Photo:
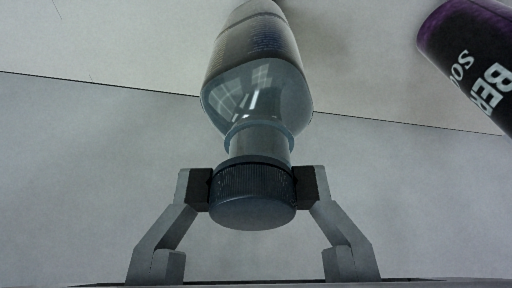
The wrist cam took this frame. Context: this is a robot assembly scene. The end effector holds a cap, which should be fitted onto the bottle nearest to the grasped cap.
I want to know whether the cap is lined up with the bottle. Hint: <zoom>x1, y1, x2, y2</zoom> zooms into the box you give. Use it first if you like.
<zoom>180, 120, 330, 270</zoom>
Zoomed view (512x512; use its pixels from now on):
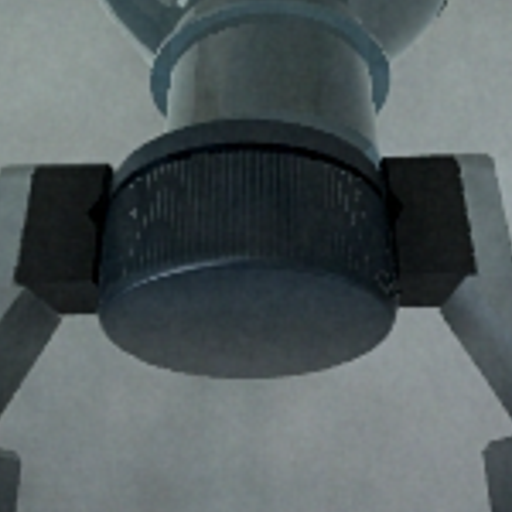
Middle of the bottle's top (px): (271, 176)
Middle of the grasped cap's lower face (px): (248, 201)
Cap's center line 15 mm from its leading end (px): (247, 301)
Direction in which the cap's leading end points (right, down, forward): [-0.01, -0.76, 0.65]
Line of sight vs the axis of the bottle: 58°
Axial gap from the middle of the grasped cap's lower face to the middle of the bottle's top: 4 mm
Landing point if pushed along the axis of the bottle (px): (248, 175)
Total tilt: 1°
